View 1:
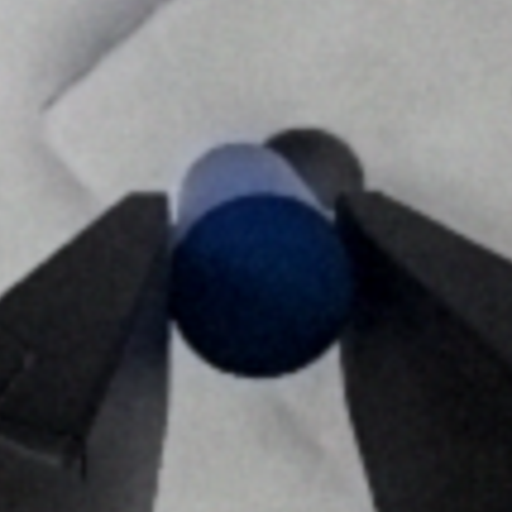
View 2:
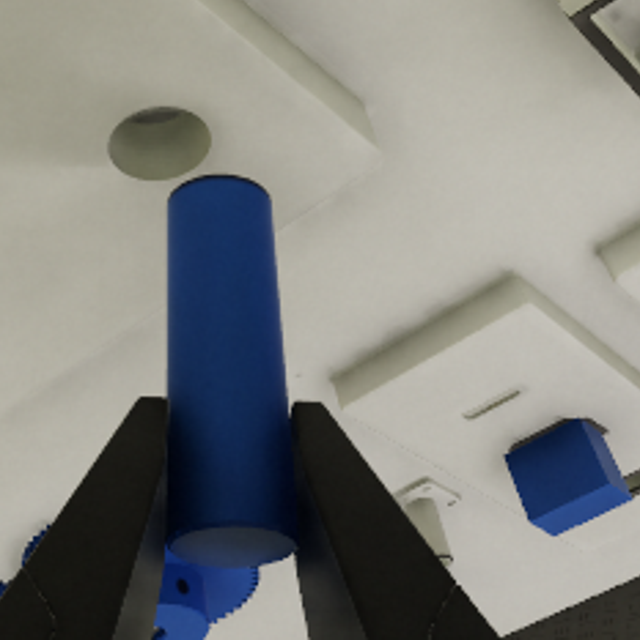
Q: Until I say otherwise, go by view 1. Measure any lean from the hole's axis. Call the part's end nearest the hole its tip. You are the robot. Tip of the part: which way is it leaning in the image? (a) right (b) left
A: b
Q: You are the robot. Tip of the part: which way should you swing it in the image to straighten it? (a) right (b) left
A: a
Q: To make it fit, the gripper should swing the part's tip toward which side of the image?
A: Right
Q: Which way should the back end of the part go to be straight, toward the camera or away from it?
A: Away from the camera, by 9°.
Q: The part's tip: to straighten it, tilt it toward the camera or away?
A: Toward, by 9°.
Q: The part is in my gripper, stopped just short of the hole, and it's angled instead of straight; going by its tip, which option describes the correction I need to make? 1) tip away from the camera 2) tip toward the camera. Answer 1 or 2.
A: 2
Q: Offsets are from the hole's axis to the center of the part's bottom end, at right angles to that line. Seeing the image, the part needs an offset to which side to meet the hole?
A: The right
